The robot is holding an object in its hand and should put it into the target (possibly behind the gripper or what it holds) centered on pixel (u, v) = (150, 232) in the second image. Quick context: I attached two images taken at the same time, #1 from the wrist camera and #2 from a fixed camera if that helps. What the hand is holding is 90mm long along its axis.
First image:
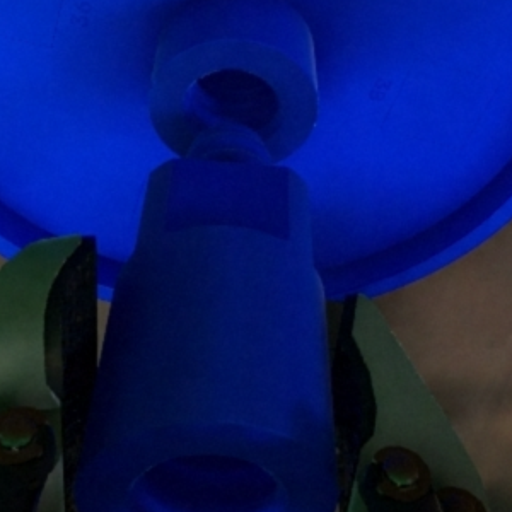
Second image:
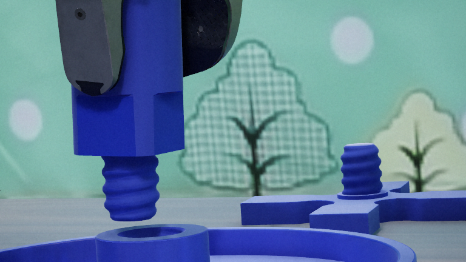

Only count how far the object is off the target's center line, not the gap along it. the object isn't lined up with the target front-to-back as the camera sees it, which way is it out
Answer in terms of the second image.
back, away from the camera
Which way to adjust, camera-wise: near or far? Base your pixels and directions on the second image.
Near.
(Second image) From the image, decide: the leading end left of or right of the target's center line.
Left
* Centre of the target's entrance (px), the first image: [233, 110]
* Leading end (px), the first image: [229, 147]
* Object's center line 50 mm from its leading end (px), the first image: [219, 303]
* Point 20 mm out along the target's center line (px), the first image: [230, 164]
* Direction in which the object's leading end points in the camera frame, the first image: [-0.03, -0.53, 0.85]
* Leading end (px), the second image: [132, 218]
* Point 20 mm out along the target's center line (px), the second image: [147, 180]
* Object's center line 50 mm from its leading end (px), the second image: [128, 89]
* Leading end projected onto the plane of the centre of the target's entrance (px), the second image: [133, 232]
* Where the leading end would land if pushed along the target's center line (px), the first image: [230, 133]
